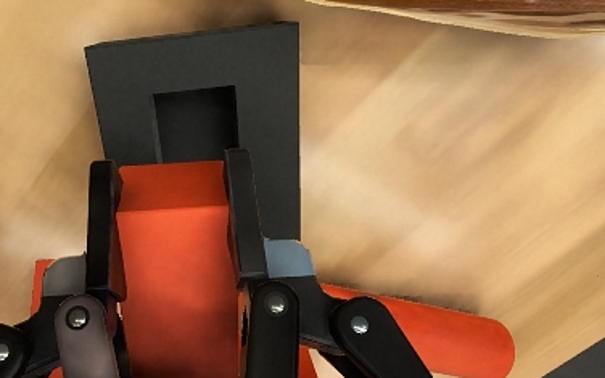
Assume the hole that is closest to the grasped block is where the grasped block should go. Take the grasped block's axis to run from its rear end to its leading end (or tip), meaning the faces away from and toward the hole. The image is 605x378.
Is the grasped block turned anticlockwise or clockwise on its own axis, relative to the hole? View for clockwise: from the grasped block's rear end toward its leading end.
clockwise
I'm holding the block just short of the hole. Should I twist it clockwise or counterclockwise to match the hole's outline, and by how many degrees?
Counterclockwise, 4 degrees.
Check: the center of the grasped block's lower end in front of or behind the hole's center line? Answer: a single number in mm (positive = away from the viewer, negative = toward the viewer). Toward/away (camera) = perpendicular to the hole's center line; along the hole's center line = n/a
19
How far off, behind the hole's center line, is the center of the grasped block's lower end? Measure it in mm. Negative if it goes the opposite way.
19
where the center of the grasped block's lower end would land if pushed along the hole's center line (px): (180, 211)
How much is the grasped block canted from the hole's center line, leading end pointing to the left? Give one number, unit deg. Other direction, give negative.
4
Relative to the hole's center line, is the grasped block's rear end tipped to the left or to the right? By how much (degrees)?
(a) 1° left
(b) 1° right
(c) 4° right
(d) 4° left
c
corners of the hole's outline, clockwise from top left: (147, 94), (235, 84), (245, 242), (169, 249)
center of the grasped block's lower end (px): (177, 252)
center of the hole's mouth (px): (199, 174)
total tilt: 4°
